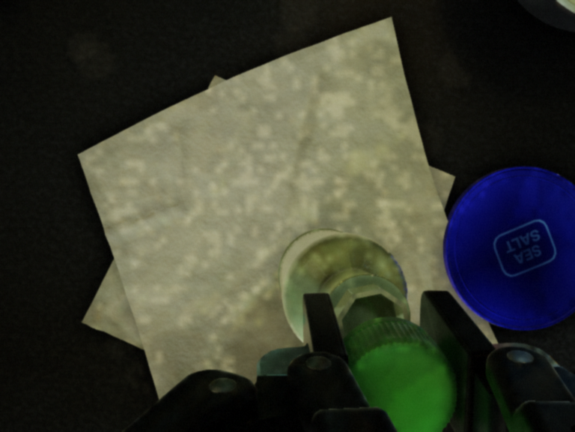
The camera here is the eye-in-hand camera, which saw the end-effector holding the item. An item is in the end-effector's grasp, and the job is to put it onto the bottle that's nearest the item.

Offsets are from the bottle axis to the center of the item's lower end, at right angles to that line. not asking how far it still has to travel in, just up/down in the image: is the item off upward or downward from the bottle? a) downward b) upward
a

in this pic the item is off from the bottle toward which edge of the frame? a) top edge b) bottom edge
b

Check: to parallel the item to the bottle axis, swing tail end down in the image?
No

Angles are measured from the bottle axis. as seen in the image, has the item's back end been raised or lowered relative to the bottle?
it's been lowered.
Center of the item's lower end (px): (386, 369)
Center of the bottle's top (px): (374, 326)
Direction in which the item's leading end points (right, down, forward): [-0.04, -0.15, 0.99]
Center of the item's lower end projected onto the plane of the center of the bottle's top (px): (369, 349)
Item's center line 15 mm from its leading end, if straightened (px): (400, 385)
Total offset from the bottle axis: 6 mm
